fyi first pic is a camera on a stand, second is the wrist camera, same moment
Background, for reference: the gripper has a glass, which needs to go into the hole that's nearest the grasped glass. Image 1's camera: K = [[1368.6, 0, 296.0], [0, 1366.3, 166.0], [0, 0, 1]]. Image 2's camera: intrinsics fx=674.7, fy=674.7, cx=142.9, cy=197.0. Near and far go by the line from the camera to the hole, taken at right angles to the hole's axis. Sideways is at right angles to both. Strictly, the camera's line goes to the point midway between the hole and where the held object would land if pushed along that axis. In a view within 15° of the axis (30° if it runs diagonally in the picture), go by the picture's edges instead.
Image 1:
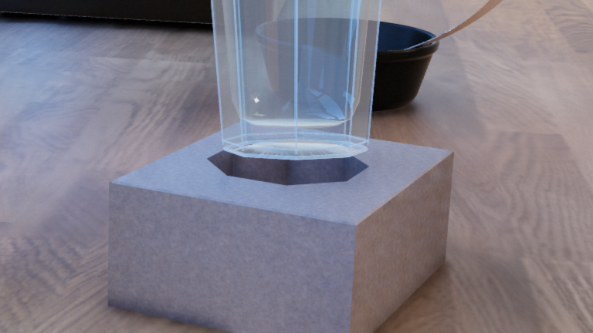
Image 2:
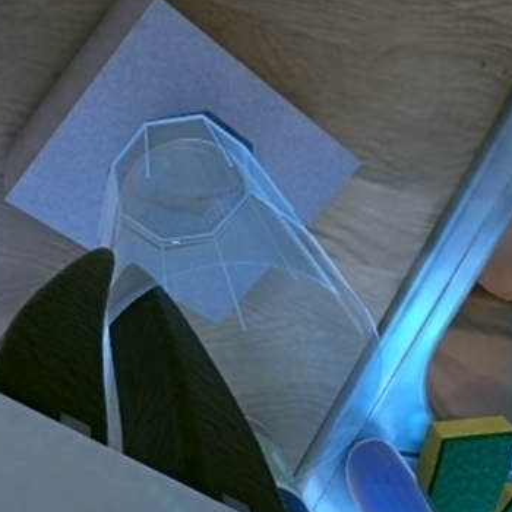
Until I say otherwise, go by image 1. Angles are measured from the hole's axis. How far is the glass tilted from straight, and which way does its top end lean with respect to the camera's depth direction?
7 degrees, top end away from the camera
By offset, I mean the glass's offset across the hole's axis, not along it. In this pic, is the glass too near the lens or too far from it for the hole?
Too far
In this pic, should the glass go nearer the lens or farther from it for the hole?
Nearer
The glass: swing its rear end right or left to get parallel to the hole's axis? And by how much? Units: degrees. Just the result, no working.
Right, 2°
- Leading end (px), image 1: (295, 151)
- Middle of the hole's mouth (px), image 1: (287, 162)
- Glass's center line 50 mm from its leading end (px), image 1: (296, 34)
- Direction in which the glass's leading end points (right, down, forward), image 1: [-0.01, 0.99, 0.14]
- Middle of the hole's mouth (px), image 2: (184, 183)
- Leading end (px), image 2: (180, 179)
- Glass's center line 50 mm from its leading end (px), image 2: (194, 235)
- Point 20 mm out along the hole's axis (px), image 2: (195, 203)
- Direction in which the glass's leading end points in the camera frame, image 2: [-0.05, -0.43, 0.90]
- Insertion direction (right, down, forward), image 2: [-0.19, -0.42, 0.89]
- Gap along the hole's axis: 4.1 mm
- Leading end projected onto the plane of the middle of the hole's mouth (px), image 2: (178, 176)
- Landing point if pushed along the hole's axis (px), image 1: (295, 160)
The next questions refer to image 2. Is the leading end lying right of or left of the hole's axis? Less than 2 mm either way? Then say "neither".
neither
